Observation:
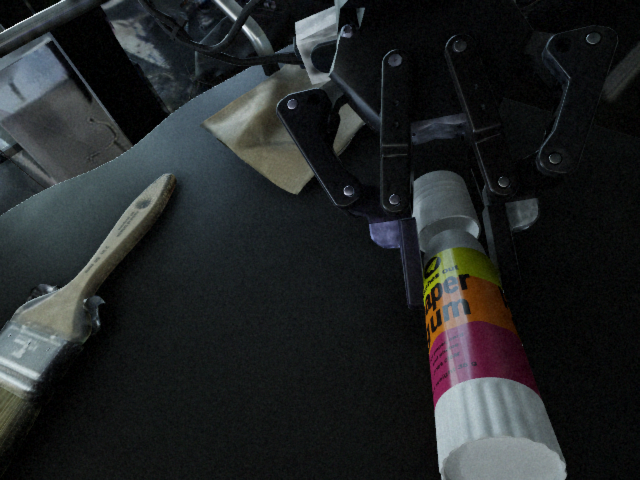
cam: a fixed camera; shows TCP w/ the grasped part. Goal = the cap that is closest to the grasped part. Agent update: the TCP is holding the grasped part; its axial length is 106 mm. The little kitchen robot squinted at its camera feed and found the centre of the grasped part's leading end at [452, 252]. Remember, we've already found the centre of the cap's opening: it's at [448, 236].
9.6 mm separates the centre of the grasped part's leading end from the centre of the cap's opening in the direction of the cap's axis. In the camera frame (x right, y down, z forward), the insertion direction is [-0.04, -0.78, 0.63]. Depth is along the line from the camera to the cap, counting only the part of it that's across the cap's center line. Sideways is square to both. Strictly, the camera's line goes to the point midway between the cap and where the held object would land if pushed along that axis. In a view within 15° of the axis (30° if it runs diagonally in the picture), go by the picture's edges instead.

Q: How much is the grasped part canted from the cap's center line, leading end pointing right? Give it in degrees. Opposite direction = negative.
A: 2
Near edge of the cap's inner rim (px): [443, 218]
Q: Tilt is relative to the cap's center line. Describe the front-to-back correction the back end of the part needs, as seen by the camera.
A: Leaning away from the camera
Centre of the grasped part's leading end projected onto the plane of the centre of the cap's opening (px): [447, 236]
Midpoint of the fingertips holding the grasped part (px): [461, 302]
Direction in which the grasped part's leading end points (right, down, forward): [0.14, -0.50, 0.85]
